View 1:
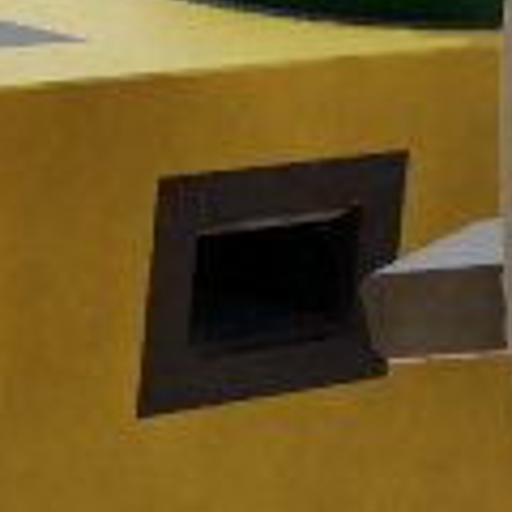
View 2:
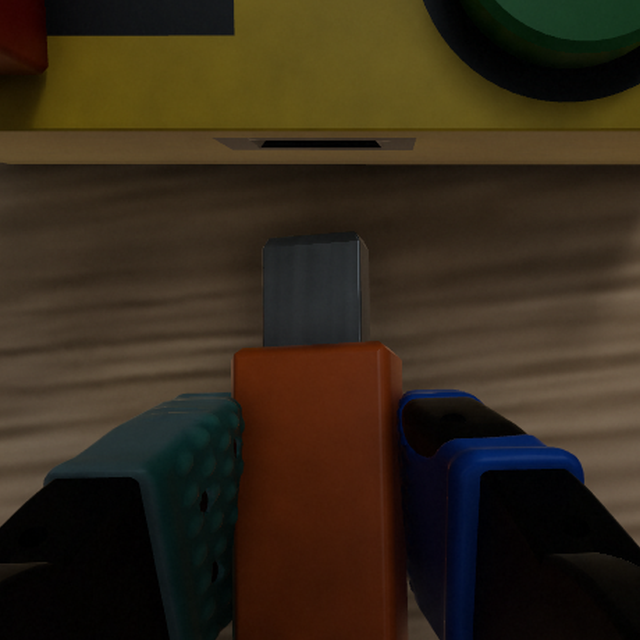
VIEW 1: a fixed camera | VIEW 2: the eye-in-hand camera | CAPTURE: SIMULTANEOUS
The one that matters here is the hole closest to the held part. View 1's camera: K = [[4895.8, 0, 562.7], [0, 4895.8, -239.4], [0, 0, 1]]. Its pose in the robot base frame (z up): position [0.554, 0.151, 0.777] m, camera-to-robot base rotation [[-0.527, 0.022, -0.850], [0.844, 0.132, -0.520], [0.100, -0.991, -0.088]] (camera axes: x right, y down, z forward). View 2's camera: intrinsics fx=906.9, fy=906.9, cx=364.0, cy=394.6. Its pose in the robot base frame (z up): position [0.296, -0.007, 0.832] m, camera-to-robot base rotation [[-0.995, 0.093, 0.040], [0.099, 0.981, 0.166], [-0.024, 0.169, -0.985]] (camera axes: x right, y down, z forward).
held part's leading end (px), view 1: (417, 292)
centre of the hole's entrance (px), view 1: (275, 280)
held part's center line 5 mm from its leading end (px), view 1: (481, 286)
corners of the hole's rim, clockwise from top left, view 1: (203, 230), (356, 210), (345, 329), (191, 352)
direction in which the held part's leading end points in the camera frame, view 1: [-0.80, 0.13, 0.58]
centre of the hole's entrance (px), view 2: (318, 144)
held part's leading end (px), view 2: (315, 238)
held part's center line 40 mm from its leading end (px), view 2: (320, 560)
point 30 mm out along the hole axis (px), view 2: (320, 381)
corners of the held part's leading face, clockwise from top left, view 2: (261, 236), (359, 228), (368, 239), (274, 247)
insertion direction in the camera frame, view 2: [0.00, -0.99, -0.17]
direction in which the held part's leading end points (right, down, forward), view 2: [-0.02, -1.00, 0.10]
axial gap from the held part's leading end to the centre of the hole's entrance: 11.6 mm
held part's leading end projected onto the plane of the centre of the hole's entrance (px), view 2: (314, 142)
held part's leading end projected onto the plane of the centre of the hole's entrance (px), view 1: (274, 255)
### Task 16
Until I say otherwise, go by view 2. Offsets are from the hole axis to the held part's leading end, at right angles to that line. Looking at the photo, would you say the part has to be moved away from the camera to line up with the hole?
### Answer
Yes
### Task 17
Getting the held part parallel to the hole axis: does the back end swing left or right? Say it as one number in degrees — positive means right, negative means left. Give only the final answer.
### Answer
-0.4
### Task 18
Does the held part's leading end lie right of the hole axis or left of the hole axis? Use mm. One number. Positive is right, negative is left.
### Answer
-0.4
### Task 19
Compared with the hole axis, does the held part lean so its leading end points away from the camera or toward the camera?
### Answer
away
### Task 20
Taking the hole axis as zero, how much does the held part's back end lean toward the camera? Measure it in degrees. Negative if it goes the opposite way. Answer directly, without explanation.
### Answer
15.2
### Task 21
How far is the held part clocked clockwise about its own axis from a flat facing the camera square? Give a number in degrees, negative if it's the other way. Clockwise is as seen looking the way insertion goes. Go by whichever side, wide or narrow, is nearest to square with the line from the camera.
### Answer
-15.4
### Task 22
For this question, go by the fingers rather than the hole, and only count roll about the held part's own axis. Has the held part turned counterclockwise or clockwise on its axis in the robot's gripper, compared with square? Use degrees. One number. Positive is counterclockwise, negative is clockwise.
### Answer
11.3
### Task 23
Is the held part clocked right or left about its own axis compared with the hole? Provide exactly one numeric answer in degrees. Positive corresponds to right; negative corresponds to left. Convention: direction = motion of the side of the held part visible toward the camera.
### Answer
-11.1
